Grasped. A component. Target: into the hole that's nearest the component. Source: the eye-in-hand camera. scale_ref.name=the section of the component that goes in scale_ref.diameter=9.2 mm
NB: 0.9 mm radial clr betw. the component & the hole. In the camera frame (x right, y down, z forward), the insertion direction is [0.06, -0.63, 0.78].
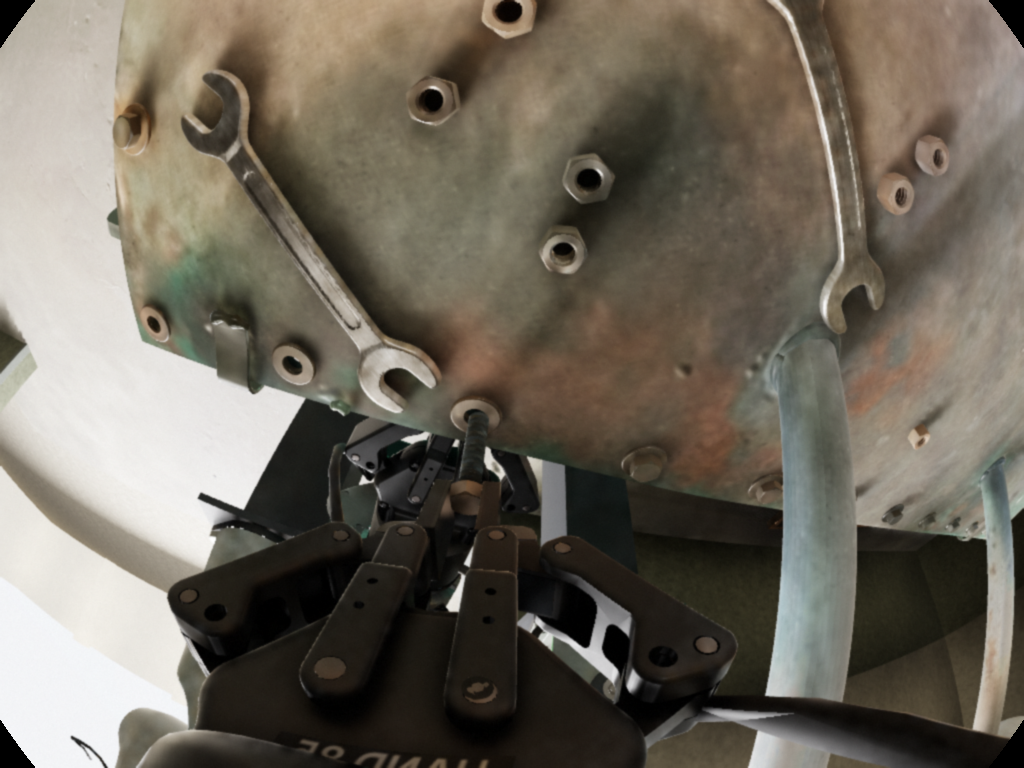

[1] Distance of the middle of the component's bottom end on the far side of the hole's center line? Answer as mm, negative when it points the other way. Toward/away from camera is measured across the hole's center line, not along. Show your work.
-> Leading end at (479, 418), hole at (475, 417)
Gap along the axis ≈ 2.8 mm
Pushed straight in, it lands at (479, 413)
Its miss has a component of 4.4 px toward the camera
Scale that way ≈ 1.59 px/mm
Offset = 4.4 / 1.59 = 2.8 mm
Answer: -2.8

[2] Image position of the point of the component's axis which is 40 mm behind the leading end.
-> (468, 491)

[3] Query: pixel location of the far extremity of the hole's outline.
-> (474, 426)

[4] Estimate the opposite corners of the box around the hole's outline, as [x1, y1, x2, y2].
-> [463, 408, 487, 426]

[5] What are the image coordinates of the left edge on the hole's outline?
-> (463, 415)

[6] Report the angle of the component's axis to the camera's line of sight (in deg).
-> 45°
